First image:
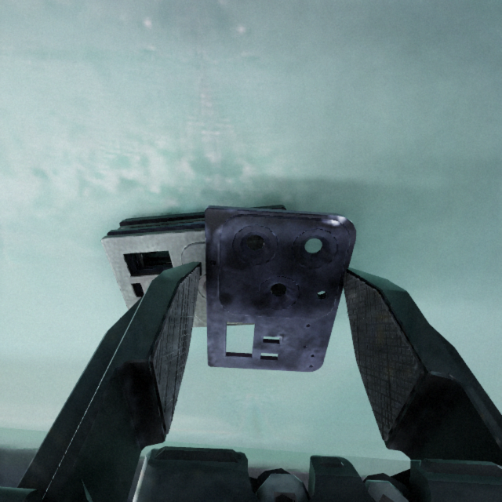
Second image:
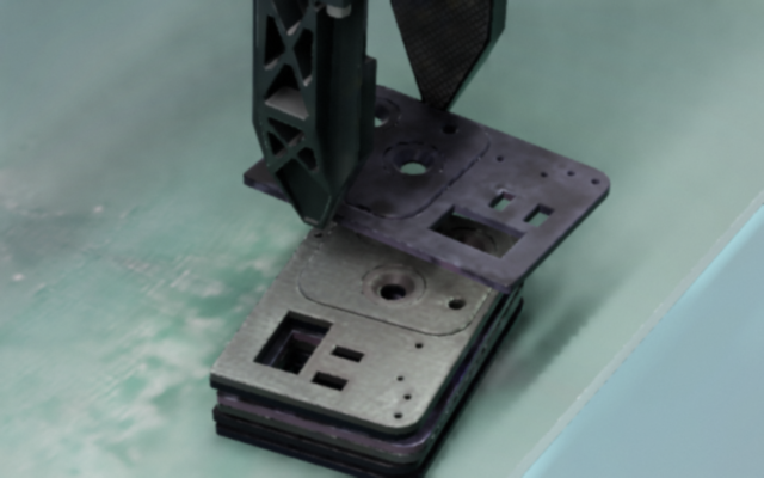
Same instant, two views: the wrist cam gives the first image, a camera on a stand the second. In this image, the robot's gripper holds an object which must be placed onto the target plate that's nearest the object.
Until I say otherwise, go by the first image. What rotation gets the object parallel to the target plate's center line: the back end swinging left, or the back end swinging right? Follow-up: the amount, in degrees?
Left, 1.7°

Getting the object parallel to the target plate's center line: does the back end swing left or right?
Left

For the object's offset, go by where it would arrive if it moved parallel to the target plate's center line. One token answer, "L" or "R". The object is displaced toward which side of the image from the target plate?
R

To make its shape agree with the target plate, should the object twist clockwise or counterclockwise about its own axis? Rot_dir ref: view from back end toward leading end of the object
Counterclockwise

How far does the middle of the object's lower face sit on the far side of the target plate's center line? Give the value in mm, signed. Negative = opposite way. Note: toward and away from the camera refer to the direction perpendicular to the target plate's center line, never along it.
-3.9

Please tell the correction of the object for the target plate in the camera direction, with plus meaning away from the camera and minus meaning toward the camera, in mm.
+3.9 mm

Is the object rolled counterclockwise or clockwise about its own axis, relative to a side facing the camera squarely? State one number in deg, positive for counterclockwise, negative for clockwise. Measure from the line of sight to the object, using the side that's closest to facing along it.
-8.6
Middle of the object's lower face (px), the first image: (272,300)
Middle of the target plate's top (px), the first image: (236,287)
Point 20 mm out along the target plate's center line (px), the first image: (231,319)
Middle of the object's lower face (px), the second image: (430,184)
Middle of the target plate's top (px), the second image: (410,262)
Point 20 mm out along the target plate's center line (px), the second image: (410,196)
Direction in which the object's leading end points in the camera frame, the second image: [-0.01, 0.79, 0.62]
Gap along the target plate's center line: 12.0 mm
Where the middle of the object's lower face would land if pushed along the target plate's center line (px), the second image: (429,223)
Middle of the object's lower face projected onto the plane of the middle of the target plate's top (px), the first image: (271,282)

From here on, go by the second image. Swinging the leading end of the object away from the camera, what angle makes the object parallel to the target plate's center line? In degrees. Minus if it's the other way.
1.3

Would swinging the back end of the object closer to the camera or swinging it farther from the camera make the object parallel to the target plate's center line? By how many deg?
Closer, 1.3°
